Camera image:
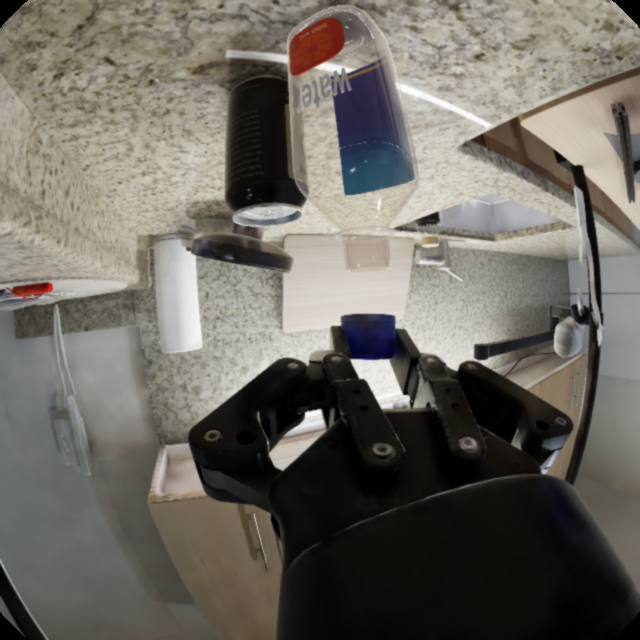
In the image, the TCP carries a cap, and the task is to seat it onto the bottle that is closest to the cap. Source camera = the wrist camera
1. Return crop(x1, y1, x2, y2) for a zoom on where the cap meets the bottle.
crop(300, 220, 440, 360)
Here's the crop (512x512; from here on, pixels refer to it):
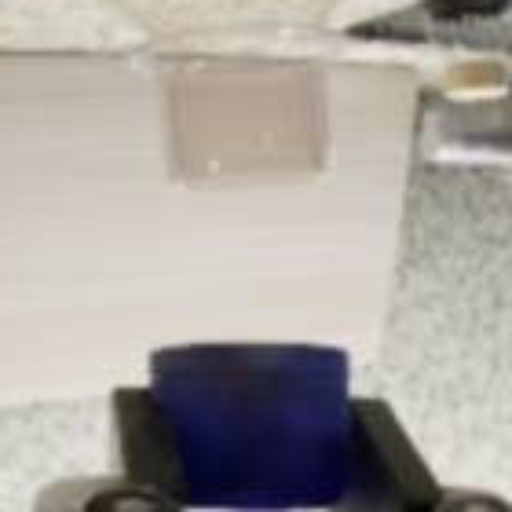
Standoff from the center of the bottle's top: 25 mm

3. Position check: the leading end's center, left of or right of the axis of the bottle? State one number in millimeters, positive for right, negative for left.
-2

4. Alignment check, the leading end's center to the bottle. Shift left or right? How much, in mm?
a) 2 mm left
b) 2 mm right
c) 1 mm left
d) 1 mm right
b
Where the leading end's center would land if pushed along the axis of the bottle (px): (237, 188)
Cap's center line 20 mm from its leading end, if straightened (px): (256, 483)

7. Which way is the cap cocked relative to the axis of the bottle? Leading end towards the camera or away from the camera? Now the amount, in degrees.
Away, 10 deg

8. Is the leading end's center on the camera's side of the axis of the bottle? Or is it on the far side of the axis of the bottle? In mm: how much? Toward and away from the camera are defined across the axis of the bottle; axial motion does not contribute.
Hard to tell from this view: somewhere between 4 mm to the far side and 30 mm to the far side. A closer look or another angle would help.

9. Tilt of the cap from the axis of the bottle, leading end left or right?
Right

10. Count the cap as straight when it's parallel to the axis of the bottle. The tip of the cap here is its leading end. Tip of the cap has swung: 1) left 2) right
2
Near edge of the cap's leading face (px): (248, 341)
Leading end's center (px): (249, 353)
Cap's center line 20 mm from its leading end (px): (248, 485)
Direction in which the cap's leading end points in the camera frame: [0.01, -1.00, 0.10]
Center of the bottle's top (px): (250, 182)
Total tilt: 11 deg
